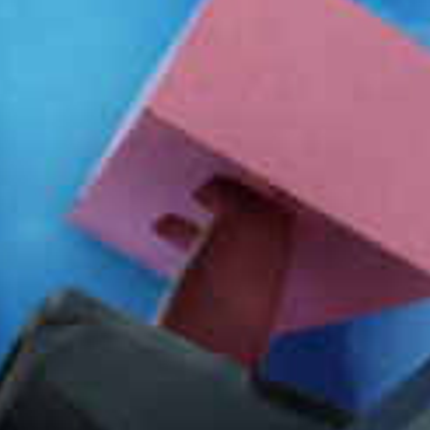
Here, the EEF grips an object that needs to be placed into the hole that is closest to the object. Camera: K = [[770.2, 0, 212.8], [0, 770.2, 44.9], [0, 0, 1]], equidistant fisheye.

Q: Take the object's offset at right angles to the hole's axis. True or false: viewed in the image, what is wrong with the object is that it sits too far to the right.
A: True
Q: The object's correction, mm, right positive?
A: -1.8 mm
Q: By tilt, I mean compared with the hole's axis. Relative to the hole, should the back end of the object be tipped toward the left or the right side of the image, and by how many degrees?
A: Toward the left side, 2.8 degrees
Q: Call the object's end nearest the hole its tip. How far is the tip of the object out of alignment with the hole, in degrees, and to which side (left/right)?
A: 2.8 degrees, left
